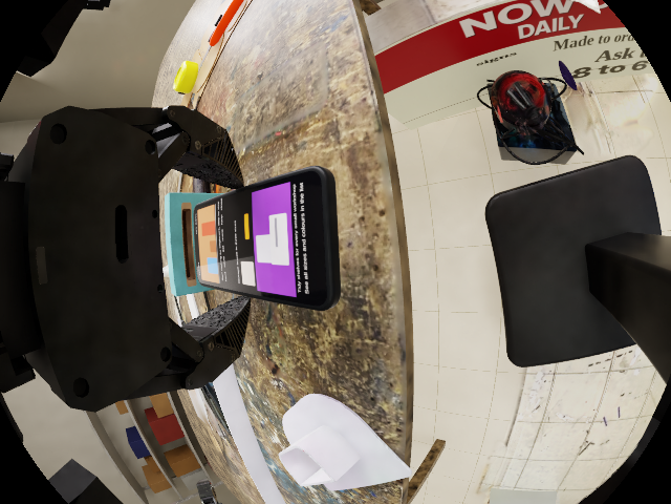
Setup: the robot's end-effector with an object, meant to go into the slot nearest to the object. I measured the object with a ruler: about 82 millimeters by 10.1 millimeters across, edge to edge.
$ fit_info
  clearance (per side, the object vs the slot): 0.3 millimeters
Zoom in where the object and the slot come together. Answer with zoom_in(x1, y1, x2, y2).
zoom_in(150, 160, 370, 380)
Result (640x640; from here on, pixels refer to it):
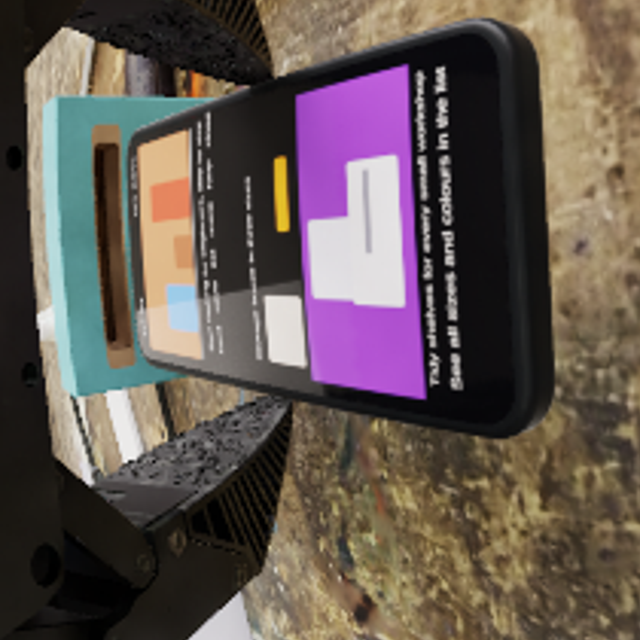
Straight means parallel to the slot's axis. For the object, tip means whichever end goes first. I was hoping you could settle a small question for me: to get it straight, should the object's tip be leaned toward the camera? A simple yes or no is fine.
No
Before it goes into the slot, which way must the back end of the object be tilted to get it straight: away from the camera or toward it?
The back end must be tilted 5° toward the camera.
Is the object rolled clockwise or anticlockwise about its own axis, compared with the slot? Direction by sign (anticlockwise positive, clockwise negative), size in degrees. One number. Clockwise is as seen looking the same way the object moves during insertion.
-1
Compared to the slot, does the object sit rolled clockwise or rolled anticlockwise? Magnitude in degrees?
1° clockwise
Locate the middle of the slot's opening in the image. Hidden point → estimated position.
(110, 246)
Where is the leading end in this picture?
(140, 247)
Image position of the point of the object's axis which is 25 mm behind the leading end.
(170, 246)
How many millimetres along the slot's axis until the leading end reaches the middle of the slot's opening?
Can't tell exactly from this far: about 30 to 61 mm. A closer look would help.
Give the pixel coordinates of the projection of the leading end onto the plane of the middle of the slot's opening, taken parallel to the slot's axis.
(110, 247)
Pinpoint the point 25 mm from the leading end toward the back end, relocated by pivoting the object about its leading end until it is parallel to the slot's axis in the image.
(164, 248)
